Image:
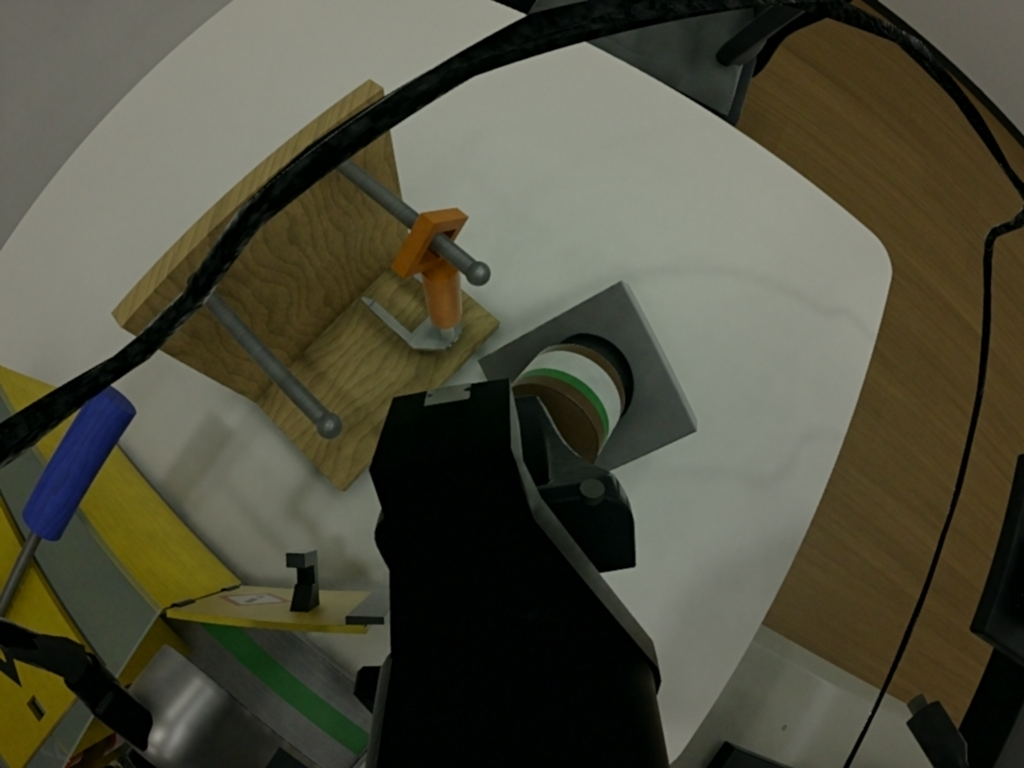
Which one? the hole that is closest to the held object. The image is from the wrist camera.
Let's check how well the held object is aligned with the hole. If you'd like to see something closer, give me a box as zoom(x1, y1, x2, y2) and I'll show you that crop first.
zoom(470, 270, 670, 470)
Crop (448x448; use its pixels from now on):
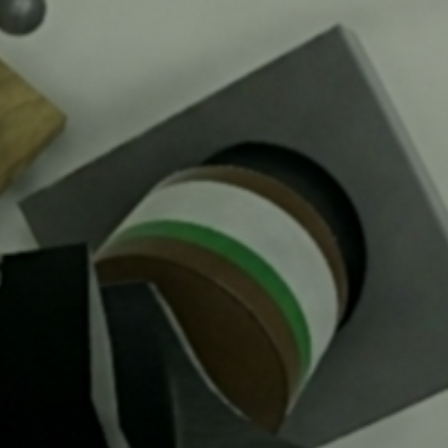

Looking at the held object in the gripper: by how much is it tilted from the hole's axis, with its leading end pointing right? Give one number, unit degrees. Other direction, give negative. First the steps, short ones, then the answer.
Leading end at [241, 262]
20 mm back along its center line: [197, 323]
If it were straight, that would be at [215, 277]
The difference has a component of 20.0 px left
At about 5.74 px/mm, that's 20.0 / 5.74 = 3.5 mm
Its rear end leans asin(3.5 / 20) = 10° that way, so its leading end points right
Final answer: 10

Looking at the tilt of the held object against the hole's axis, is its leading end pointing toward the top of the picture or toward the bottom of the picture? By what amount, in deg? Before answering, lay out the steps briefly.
Leading end at [241, 262]
20 mm back along its center line: [197, 323]
If it were straight, that would be at [215, 277]
The difference has a component of 49.4 px toward the bottom of the picture
At about 5.85 px/mm, that's 49.4 / 5.85 = 8.4 mm
Its rear end leans asin(8.4 / 20) = 25° that way, so its leading end points toward the top of the picture
Final answer: 25 deg up

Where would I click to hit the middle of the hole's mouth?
[252, 256]

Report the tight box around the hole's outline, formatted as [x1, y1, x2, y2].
[142, 141, 366, 369]

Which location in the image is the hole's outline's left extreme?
[142, 252]

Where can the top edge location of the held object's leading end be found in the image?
[222, 162]

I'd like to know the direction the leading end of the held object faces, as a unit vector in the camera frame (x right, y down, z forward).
[0.46, -0.52, 0.72]

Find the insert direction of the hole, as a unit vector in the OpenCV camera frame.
[0.34, -0.12, 0.93]

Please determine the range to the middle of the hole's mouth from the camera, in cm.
22.7 cm

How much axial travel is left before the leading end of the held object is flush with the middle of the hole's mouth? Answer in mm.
Hard to tell from nearly end-on: probably 0 to 15 mm. A side view would help.

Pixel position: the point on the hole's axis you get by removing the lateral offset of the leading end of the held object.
[239, 264]

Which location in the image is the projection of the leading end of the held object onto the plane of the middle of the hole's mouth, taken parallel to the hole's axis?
[254, 255]
